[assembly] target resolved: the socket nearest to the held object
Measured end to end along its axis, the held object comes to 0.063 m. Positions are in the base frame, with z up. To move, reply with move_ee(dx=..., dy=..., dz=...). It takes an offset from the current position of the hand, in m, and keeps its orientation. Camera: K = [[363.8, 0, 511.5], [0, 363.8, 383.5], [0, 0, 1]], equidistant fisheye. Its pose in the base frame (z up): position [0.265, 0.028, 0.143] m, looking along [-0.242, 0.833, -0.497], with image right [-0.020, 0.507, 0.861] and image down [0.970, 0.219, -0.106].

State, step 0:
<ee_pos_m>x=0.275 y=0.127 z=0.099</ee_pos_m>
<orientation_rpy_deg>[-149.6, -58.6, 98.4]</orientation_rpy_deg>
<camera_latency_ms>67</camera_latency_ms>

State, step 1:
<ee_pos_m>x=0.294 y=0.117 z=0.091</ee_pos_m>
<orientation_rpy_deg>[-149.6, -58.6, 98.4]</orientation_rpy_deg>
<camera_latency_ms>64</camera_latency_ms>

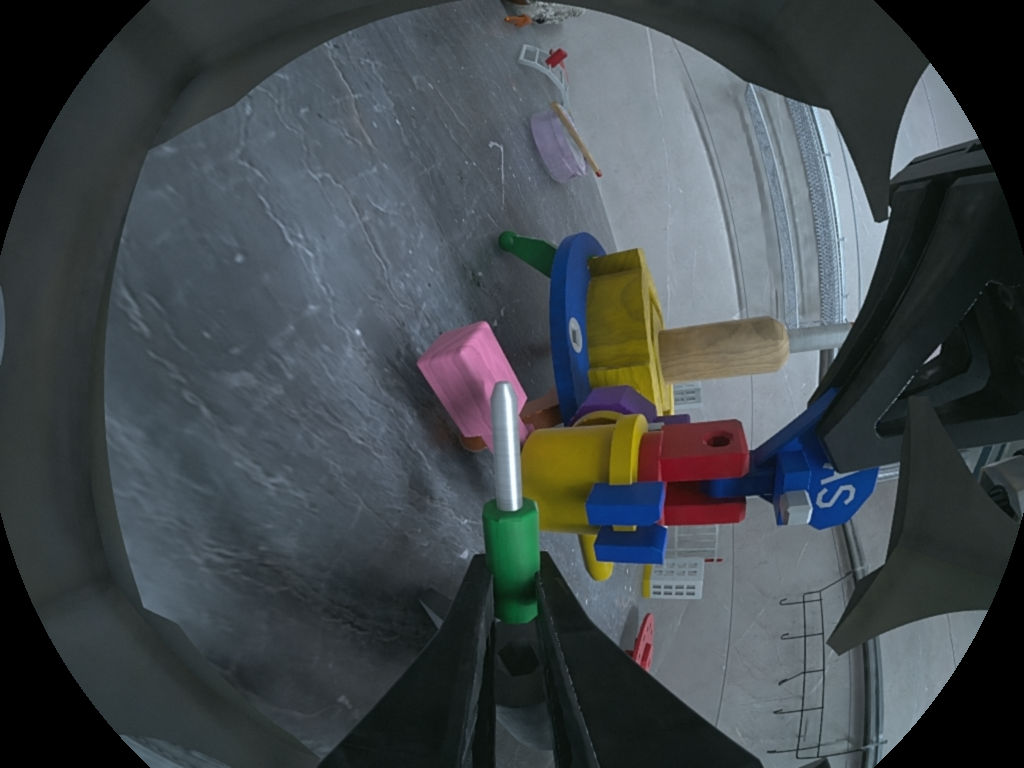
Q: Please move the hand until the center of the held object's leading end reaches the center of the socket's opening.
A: move_ee(dx=0.024, dy=0.014, dz=-0.006)
